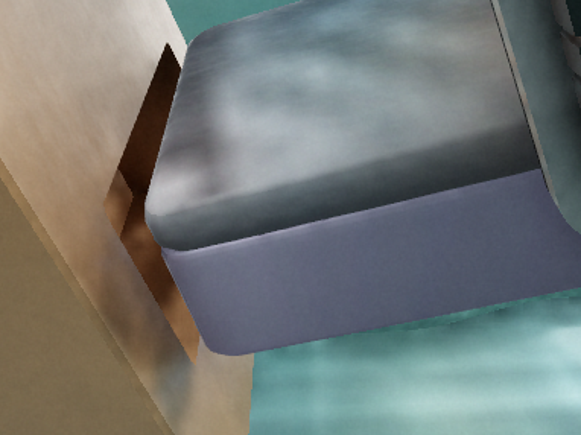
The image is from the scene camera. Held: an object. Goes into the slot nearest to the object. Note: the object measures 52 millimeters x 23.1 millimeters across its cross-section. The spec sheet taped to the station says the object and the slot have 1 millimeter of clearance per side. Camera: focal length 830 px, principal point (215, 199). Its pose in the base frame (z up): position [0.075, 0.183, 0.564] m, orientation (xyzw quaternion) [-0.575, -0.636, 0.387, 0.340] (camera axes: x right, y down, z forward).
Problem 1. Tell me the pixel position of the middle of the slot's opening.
(179, 179)
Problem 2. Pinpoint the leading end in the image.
(193, 177)
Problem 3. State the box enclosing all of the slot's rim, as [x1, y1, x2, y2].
[101, 39, 227, 367]
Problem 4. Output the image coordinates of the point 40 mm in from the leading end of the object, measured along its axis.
(478, 105)
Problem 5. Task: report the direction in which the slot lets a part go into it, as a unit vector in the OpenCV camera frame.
[-0.91, 0.31, 0.28]
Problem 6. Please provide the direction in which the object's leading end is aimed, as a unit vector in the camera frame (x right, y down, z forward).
[-0.94, 0.23, 0.25]
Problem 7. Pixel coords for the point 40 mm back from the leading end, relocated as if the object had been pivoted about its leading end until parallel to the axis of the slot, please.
(471, 80)
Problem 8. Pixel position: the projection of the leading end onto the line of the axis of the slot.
(196, 173)
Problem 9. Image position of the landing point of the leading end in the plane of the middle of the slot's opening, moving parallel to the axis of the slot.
(176, 183)
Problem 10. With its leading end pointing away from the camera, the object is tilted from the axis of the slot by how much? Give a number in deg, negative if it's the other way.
-1
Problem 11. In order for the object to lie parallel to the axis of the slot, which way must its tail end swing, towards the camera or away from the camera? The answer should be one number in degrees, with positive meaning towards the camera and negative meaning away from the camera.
+1
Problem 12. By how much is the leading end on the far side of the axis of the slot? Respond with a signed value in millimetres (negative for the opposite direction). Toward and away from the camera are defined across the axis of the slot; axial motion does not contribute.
-2
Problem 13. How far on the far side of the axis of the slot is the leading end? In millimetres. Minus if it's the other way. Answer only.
-2
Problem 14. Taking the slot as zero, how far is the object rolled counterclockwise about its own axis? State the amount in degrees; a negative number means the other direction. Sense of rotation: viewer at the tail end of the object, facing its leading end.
+3
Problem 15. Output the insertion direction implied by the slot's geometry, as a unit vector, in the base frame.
[0.00, -0.92, -0.39]
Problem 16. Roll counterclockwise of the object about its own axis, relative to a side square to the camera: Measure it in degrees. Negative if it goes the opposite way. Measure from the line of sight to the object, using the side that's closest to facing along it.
+30
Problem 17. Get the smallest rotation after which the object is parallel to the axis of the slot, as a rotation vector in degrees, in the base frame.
[5, 0, 1]
